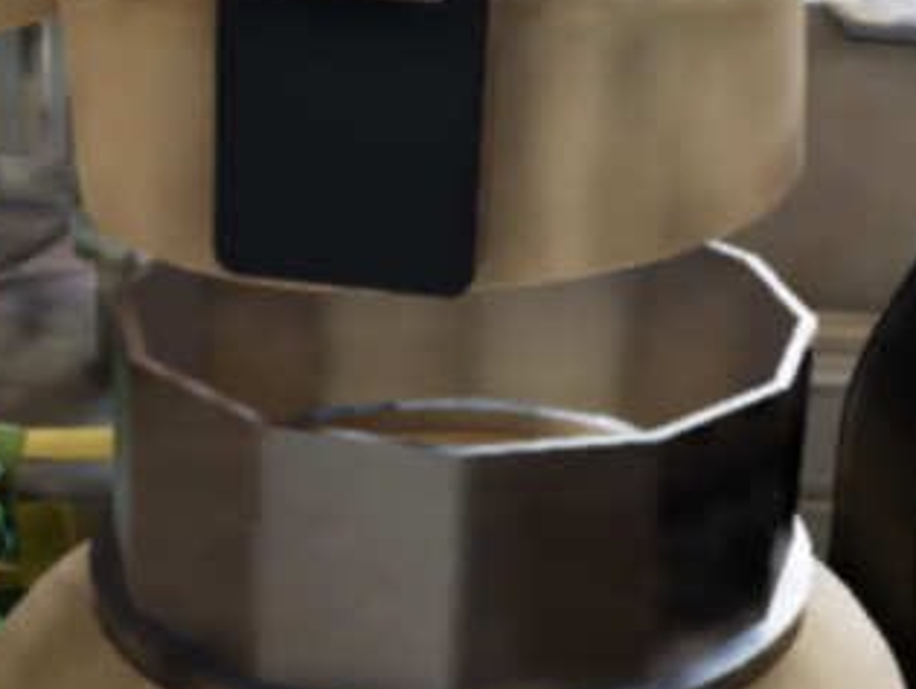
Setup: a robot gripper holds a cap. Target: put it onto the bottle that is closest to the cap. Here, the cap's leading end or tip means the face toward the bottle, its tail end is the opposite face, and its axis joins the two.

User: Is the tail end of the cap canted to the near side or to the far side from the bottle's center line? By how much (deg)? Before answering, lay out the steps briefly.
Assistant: If it were straight, the cap would be seen about 71° from end-on
It's seen about 72° from end-on
Its tail end leans 72 - 71 = 1° to the far side, so its leading end points to the near side
Answer: 1° to the far side
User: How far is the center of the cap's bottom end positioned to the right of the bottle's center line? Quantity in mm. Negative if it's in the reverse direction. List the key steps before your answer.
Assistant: Leading end at (451, 170), bottle at (471, 303)
Gap along the axis ≈ 5.6 mm
Pushed straight on, it lands at (449, 222)
Its miss has a component of 26.4 px left
Scale that way ≈ 10.54 px/mm
Offset = 26.4 / 10.54 = 2.5 mm
Answer: -2.5
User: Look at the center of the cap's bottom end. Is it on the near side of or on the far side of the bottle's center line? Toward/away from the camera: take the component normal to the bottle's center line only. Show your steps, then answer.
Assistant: Leading end at (451, 170), bottle at (471, 303)
Gap along the axis ≈ 5.6 mm
Pushed straight on, it lands at (449, 222)
Its miss has a component of 79.4 px to the far side
Scale that way ≈ 3.7 px/mm
Offset = 79.4 / 3.7 = 21.5 mm
Answer: Far side
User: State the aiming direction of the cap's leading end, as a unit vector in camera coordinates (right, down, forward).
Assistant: [-0.01, 0.95, 0.32]
